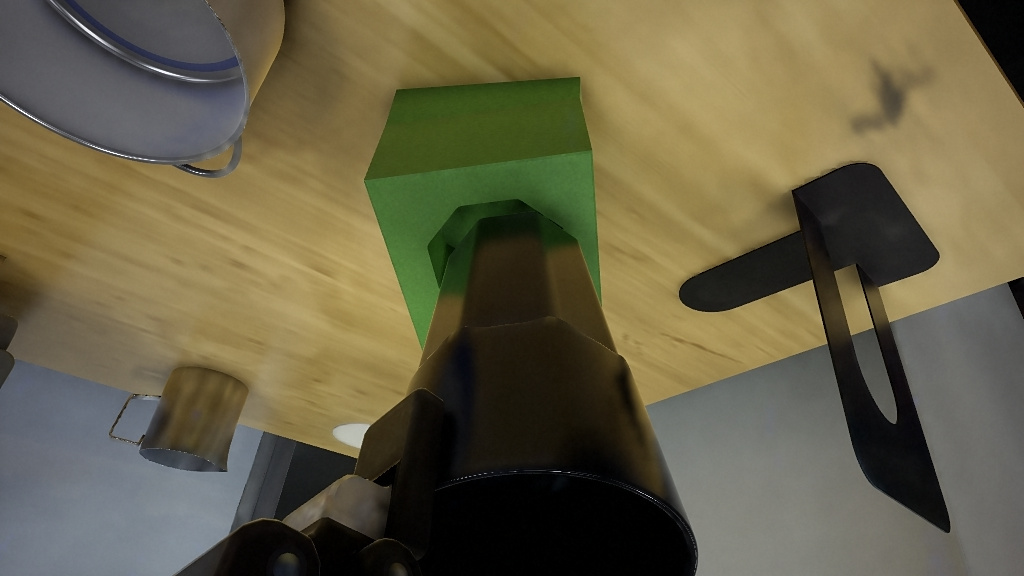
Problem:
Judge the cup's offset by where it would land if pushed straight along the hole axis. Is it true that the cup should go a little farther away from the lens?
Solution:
Yes

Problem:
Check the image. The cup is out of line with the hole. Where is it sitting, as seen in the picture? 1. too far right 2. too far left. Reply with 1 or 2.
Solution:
1

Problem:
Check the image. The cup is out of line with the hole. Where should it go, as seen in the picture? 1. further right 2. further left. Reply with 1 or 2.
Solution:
2

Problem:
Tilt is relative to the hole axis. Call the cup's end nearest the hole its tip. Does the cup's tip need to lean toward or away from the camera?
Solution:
It needs to lean toward the camera.

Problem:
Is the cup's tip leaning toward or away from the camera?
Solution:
It's leaning away from the camera.

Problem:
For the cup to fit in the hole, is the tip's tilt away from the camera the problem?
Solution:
Yes
